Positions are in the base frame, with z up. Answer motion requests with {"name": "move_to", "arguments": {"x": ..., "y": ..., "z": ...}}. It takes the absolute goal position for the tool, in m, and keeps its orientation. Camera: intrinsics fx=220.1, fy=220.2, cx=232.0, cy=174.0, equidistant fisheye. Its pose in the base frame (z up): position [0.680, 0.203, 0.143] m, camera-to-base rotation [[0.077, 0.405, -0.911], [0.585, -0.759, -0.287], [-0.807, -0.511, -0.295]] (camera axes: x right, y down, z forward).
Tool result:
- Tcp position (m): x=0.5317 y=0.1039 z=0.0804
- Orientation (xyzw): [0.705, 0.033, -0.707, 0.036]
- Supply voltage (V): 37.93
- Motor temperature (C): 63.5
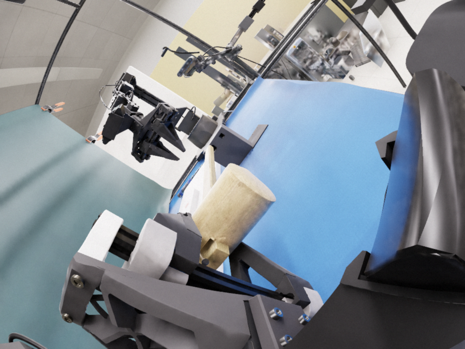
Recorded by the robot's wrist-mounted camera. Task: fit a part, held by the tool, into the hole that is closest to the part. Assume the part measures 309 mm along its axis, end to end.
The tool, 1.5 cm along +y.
{"name": "move_to", "arguments": {"x": 0.5317, "y": 0.1189, "z": 0.0804}}
